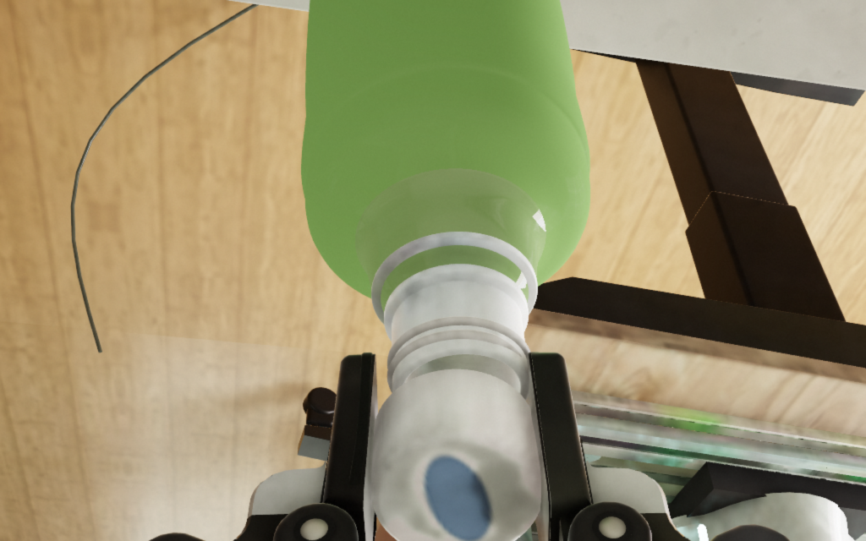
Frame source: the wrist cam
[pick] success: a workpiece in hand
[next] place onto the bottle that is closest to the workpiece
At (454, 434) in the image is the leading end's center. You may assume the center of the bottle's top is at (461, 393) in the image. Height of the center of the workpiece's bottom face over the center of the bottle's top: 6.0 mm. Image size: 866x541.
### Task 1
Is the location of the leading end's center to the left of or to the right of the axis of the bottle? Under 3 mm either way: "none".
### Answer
none
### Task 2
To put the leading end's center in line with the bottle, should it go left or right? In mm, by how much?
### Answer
1.7 mm right
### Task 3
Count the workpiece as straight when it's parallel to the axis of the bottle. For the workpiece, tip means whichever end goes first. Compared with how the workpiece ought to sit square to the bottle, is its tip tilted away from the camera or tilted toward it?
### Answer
Away from the camera
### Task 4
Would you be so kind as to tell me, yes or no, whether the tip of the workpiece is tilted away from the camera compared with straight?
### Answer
Yes
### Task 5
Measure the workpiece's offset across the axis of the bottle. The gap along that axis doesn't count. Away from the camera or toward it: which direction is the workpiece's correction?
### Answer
Toward the camera.
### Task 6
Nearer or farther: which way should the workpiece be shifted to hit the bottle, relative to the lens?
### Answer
Nearer
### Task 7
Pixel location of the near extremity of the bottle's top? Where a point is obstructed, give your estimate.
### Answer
(459, 348)
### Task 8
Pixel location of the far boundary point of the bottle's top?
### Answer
(463, 433)
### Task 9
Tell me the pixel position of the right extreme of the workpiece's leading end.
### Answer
(536, 430)
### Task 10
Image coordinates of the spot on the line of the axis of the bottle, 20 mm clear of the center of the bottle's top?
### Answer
(467, 487)
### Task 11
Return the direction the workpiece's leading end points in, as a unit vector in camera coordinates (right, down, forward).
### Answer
[-0.01, -0.50, 0.87]
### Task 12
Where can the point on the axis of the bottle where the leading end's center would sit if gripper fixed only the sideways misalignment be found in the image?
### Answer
(463, 419)
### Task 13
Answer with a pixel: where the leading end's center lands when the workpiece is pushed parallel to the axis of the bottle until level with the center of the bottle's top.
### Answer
(453, 407)
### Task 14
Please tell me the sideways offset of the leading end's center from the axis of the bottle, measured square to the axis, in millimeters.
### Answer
4.8
